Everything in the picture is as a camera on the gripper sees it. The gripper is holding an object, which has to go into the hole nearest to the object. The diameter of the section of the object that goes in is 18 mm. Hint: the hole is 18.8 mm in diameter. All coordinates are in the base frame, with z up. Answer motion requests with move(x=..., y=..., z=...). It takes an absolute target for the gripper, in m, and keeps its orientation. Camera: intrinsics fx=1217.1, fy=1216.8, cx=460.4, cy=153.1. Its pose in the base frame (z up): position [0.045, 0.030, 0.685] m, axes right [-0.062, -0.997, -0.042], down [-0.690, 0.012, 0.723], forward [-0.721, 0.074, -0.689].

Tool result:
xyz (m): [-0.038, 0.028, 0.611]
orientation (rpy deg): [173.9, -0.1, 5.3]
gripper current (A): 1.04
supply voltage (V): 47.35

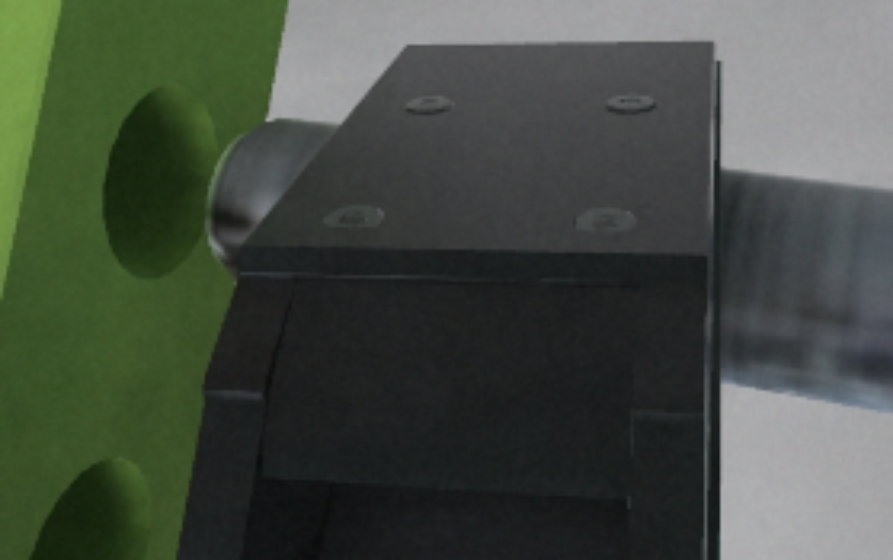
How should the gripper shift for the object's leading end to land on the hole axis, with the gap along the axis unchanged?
move(x=-0.035, y=0.029, z=0.612)
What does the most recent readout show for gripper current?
1.04 A
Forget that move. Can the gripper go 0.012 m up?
move(x=-0.038, y=0.028, z=0.623)
